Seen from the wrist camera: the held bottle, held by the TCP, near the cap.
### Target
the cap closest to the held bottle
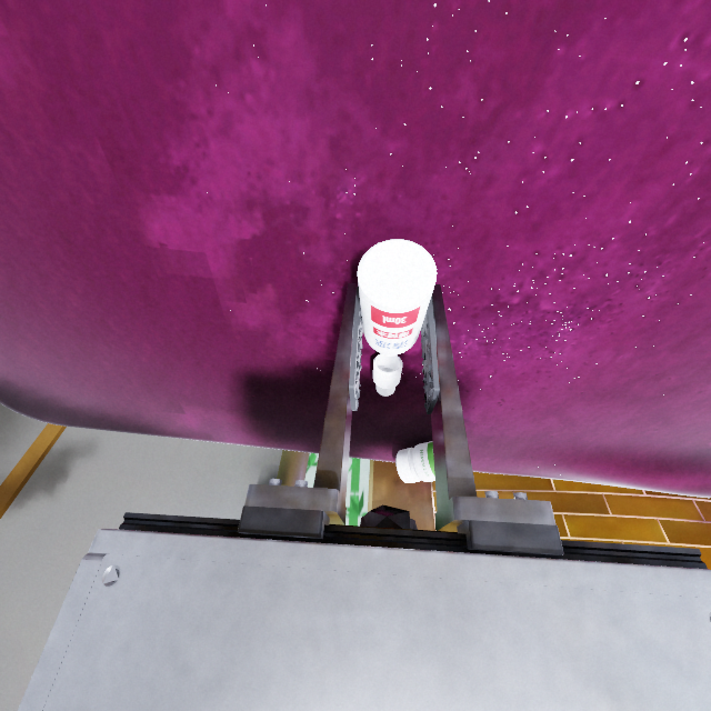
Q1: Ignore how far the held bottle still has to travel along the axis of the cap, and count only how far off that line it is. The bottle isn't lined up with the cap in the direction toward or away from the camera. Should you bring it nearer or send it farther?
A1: Farther
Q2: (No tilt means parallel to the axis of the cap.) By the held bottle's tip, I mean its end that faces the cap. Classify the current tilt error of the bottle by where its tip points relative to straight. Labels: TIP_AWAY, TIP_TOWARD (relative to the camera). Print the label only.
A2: TIP_AWAY
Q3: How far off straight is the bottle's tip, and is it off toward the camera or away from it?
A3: 23.6°, away from the camera
